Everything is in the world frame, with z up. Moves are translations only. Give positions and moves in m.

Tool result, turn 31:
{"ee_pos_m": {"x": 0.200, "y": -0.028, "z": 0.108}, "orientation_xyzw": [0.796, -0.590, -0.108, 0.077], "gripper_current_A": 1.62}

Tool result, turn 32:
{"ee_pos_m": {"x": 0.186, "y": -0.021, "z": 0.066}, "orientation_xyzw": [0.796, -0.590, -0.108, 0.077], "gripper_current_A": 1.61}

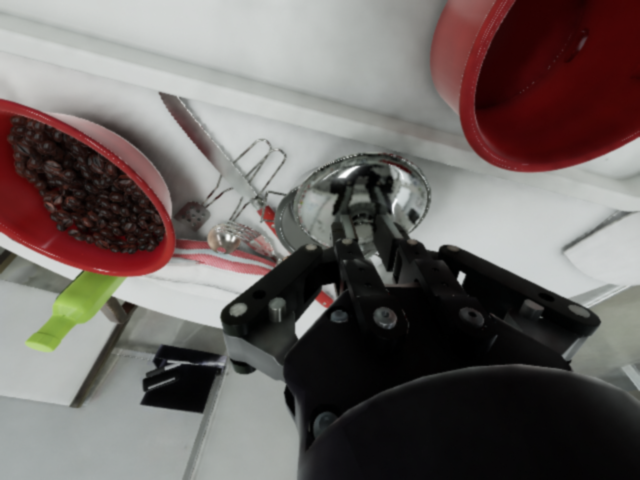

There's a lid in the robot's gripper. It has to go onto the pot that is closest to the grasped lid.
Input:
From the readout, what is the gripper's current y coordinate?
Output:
-0.021 m
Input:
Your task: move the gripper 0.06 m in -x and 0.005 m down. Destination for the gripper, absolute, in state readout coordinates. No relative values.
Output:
{"x": 0.126, "y": -0.021, "z": 0.061}
